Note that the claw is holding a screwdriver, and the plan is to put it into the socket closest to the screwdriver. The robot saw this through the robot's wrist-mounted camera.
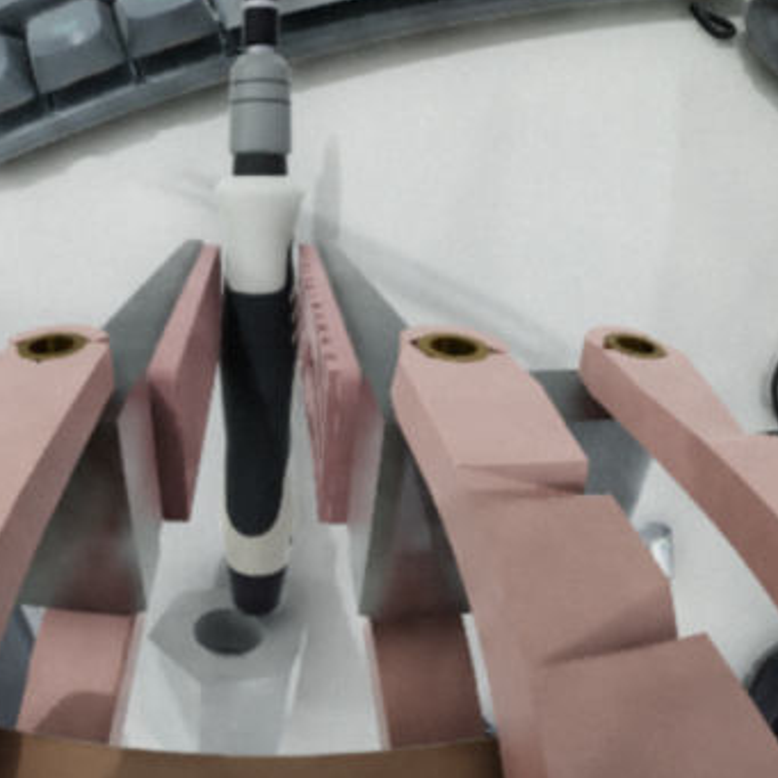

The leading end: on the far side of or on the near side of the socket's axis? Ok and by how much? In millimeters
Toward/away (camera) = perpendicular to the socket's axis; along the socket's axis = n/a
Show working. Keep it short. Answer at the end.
Leading end at (257, 607), socket at (229, 631)
Gap along the axis ≈ 1.1 mm
Pushed straight in, it lands at (256, 610)
Its miss has a component of 22.7 px to the far side
Scale that way ≈ 2.78 px/mm
Offset = 22.7 / 2.78 = 8.2 mm
Answer: Far side, 8.2 mm
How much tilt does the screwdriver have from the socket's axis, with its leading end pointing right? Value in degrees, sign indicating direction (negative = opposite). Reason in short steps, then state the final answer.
Leading end at (257, 607)
50 mm back along its center line: (258, 410)
If it were straight, that would be at (277, 409)
The difference has a component of 18.6 px left
At about 5.11 px/mm, that's 18.6 / 5.11 = 3.6 mm
Its rear end leans asin(3.6 / 50) = 4° that way, so its leading end points right
Answer: +4
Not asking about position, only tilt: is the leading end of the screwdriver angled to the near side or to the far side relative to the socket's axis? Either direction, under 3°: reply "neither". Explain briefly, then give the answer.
Leading end at (257, 607)
50 mm back along its center line: (258, 410)
If it were straight, that would be at (277, 409)
The difference has a component of 2.1 px to the near side
At about 1.75 px/mm, that's 2.1 / 1.75 = 1.2 mm
Its rear end leans asin(1.2 / 50) = 1° that way, so its leading end points to the far side
Answer: neither
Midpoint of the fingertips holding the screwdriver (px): (259, 295)
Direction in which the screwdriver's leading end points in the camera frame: [-0.01, 0.97, 0.23]
